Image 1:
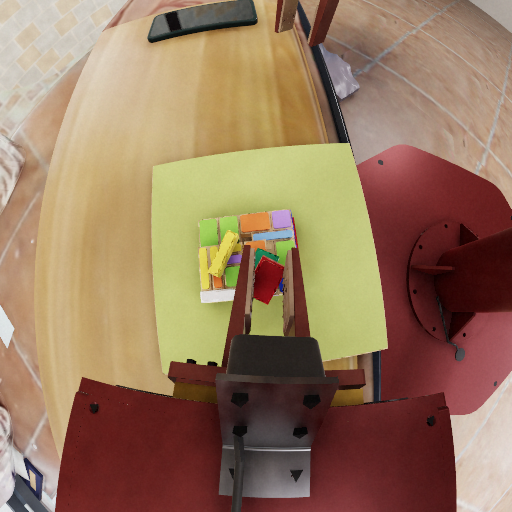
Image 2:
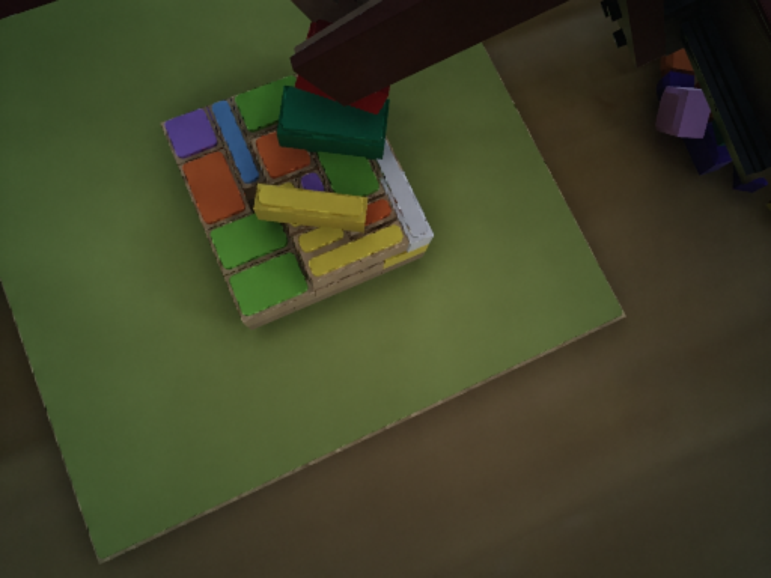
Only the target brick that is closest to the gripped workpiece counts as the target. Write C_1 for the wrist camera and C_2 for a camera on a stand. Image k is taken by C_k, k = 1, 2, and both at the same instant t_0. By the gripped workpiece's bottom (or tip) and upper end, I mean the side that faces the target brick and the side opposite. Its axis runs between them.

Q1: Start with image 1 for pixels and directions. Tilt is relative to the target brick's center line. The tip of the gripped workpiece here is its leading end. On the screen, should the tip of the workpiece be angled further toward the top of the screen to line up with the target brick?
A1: No

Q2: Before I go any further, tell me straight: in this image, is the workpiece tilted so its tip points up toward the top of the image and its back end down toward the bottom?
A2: Yes

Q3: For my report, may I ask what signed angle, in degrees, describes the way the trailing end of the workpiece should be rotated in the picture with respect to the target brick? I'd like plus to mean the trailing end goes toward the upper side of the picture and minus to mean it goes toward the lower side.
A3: +15°

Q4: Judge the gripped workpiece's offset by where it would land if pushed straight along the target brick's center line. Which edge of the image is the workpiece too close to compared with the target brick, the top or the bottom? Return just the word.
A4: bottom

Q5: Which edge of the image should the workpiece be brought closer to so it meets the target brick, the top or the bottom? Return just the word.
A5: top

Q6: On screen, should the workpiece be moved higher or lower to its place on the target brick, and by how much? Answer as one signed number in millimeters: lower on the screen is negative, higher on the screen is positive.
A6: +3.8 mm

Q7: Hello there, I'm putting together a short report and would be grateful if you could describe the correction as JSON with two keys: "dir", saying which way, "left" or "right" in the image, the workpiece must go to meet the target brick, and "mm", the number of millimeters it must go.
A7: {"dir": "left", "mm": 4.4}

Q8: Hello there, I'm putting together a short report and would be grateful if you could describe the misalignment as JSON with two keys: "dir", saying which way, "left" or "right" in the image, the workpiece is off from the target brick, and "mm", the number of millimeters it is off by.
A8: {"dir": "right", "mm": 4.4}

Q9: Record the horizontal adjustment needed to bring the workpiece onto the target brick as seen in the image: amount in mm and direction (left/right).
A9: 4.4 mm left

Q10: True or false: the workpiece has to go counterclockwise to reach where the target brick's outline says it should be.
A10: True.
